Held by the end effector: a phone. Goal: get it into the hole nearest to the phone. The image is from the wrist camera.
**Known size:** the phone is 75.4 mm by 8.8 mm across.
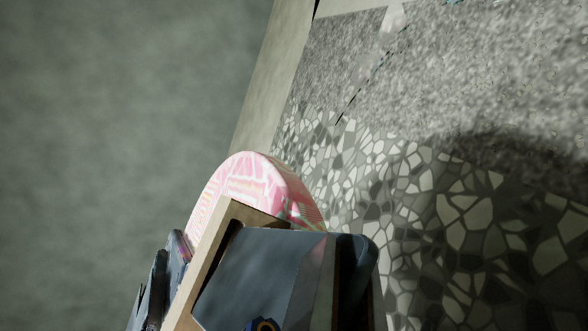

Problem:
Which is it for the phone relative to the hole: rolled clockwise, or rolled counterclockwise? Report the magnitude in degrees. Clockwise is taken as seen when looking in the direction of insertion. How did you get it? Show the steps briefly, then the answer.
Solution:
Across its leading end, its midline runs from [196, 311] to [243, 232]
Matched to the hole, that would run from [204, 314] to [236, 228]
So it's rolled about 11° clockwise
Answer: clockwise, 11 deg

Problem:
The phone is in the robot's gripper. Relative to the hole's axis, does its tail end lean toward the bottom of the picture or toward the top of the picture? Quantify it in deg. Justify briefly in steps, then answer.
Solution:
Leading end at [220, 270]
50 mm back along its center line: [242, 280]
If it were straight, that would be at [238, 291]
The difference has a component of 10.5 px toward the top of the picture
At about 1.54 px/mm, that's 10.5 / 1.54 = 6.8 mm
Its tail end leans asin(6.8 / 50) = 8° that way, so its leading end points toward the bottom of the picture
Answer: up, 8 deg

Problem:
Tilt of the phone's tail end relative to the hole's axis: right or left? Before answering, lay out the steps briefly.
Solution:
Leading end at [220, 270]
50 mm back along its center line: [242, 280]
If it were straight, that would be at [238, 291]
The difference has a component of 5.0 px right
At about 1.52 px/mm, that's 5.0 / 1.52 = 3.3 mm
Its tail end leans asin(3.3 / 50) = 4° that way, so its leading end points left
Answer: right

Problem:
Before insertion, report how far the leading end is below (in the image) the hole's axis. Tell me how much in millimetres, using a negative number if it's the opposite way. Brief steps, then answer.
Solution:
Leading end at [220, 270], hole at [218, 267]
Gap along the axis ≈ 8.3 mm
Pushed straight in, it lands at [218, 267]
Its miss has a component of 0.0 px toward the top of the picture
Scale that way ≈ 1.26 px/mm
Offset = 0.0 / 1.26 = 0.0 mm
Answer: 0.0

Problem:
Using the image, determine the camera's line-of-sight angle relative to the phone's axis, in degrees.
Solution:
18 deg

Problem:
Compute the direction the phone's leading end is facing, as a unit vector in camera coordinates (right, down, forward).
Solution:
[-0.47, 0.13, 0.88]

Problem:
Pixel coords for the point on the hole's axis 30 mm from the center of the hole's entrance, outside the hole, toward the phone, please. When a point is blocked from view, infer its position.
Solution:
[227, 278]

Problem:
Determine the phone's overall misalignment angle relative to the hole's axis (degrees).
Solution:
9 deg
